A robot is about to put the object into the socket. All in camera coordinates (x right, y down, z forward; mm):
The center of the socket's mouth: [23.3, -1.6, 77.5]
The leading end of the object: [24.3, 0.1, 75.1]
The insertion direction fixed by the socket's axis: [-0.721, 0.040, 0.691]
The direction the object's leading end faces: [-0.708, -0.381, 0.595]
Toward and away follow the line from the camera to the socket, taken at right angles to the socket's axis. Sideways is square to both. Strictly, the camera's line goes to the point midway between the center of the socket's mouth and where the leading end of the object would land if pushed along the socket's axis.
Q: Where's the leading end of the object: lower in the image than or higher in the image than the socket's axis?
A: Lower
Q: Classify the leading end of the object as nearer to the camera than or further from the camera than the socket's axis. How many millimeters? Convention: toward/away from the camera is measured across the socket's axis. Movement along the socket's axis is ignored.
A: 1.0 mm nearer
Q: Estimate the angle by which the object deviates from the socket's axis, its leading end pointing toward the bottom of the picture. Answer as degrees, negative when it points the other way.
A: -25
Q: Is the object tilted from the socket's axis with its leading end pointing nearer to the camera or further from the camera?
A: Nearer
